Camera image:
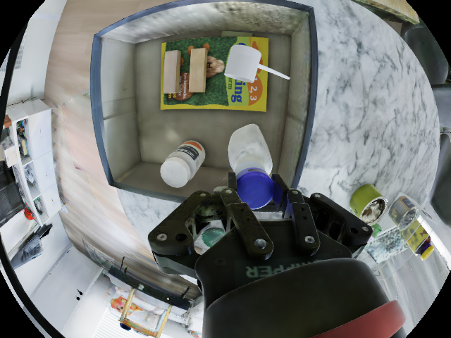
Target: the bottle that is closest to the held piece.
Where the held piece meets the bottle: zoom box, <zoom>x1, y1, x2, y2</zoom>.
<zoom>200, 120, 300, 220</zoom>
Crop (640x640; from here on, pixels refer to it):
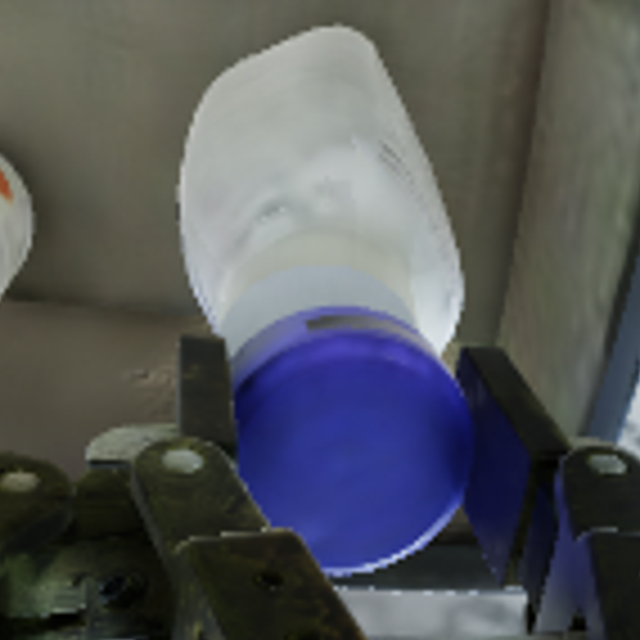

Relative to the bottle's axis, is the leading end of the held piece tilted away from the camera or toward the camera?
away

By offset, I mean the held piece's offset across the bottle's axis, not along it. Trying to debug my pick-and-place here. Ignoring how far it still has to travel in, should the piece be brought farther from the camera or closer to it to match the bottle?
Closer

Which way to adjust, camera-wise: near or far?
Near.

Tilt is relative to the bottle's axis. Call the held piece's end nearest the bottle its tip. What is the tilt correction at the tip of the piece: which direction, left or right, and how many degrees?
Right, 8°

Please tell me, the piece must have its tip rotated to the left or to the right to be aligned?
To the right.

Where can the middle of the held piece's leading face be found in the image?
[332, 419]

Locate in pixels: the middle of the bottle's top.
[319, 360]

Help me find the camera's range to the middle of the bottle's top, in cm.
18.8 cm

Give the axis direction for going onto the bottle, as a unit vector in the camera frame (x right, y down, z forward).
[0.14, -0.43, 0.89]

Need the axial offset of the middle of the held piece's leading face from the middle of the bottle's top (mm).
16.3 mm

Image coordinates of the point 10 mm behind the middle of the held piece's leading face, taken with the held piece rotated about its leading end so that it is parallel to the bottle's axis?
[331, 453]

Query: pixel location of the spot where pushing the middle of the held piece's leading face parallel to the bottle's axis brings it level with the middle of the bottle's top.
[332, 371]
